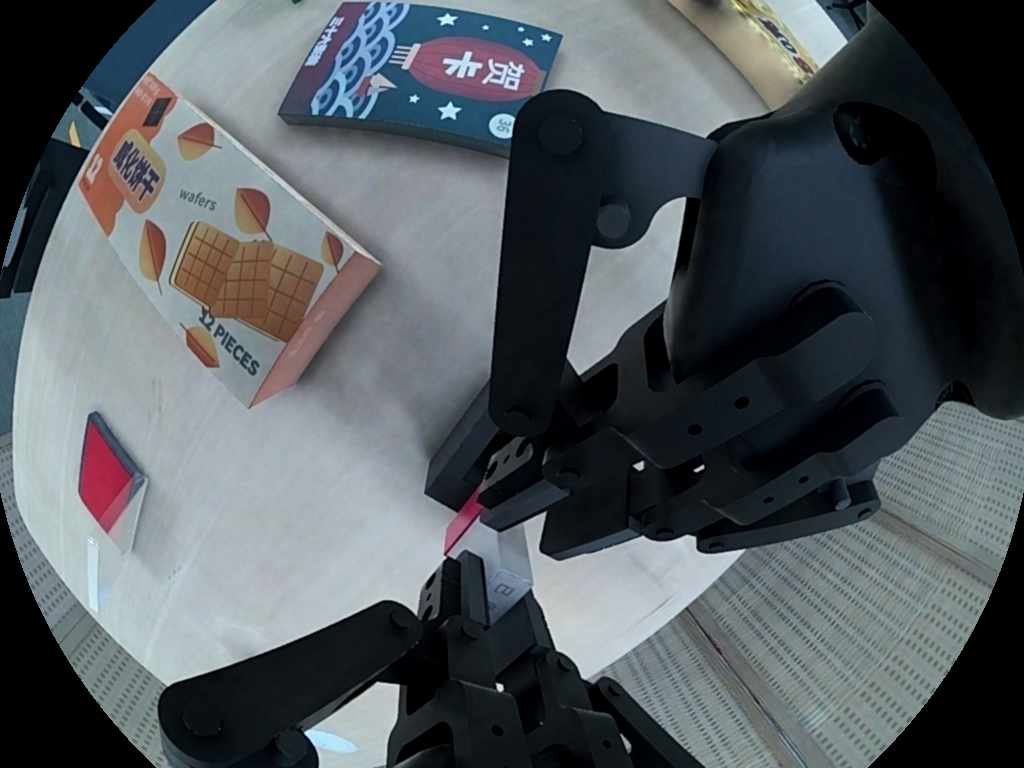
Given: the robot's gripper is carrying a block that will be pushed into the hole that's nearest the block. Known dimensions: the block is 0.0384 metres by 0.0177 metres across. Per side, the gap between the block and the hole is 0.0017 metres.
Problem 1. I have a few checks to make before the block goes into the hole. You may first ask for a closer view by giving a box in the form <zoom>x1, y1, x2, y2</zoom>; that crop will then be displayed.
<zoom>320, 380, 650, 710</zoom>
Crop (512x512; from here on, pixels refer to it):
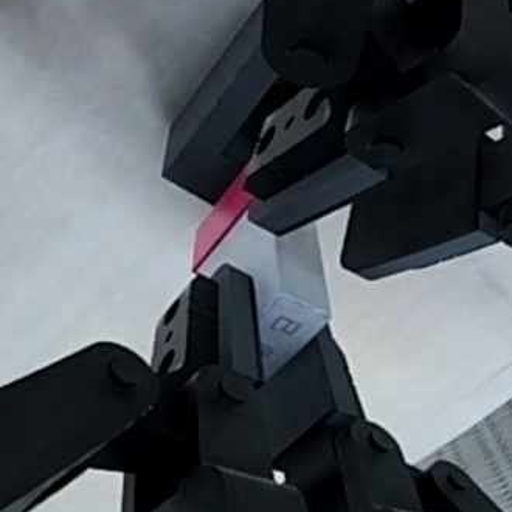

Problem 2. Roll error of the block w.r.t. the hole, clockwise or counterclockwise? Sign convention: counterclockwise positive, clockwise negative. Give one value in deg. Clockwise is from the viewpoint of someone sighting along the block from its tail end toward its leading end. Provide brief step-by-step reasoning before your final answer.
Across its leading end, its midline runs from (228, 188) to (275, 216)
Matched to the hole, that would run from (228, 188) to (275, 216)
So it's rolled about 0°
Answer: 0

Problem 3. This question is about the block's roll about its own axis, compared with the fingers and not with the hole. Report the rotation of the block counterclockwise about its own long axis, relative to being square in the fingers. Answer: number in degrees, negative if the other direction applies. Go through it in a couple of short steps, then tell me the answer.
Across its leading end, its midline runs from (228, 188) to (275, 216)
Square in the fingers, that would run from (228, 188) to (275, 216)
So it's rolled about 0°
Answer: 0

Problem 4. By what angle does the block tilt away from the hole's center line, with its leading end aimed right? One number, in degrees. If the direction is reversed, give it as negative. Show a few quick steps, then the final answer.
Leading end at (252, 202)
50 mm back along its center line: (257, 308)
If it were straight, that would be at (267, 310)
The difference has a component of 8.4 px left
At about 4.29 px/mm, that's 8.4 / 4.29 = 2.0 mm
Its tail end leans asin(2.0 / 50) = 2° that way, so its leading end points right
Answer: 2

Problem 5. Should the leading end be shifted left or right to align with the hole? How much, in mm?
15.5 mm right

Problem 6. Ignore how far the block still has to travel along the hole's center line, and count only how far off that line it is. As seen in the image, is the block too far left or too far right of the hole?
Too far left

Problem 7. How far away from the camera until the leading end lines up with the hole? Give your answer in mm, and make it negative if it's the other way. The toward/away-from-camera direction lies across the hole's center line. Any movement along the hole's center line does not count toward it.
-23.2

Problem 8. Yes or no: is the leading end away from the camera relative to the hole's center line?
yes

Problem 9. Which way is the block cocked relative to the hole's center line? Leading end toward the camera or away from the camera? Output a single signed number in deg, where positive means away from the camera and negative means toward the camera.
1

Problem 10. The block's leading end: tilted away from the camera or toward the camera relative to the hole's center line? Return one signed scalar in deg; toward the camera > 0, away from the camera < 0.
-1

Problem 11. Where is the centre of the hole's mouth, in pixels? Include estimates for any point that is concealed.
(286, 120)

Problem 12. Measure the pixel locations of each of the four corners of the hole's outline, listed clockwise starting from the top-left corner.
(300, 46), (355, 84), (274, 186), (219, 154)

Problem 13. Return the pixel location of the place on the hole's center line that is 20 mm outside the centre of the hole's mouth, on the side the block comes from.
(295, 149)

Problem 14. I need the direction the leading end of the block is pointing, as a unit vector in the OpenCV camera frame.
[-0.10, -0.18, 0.98]

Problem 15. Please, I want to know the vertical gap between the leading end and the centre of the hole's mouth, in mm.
5.1
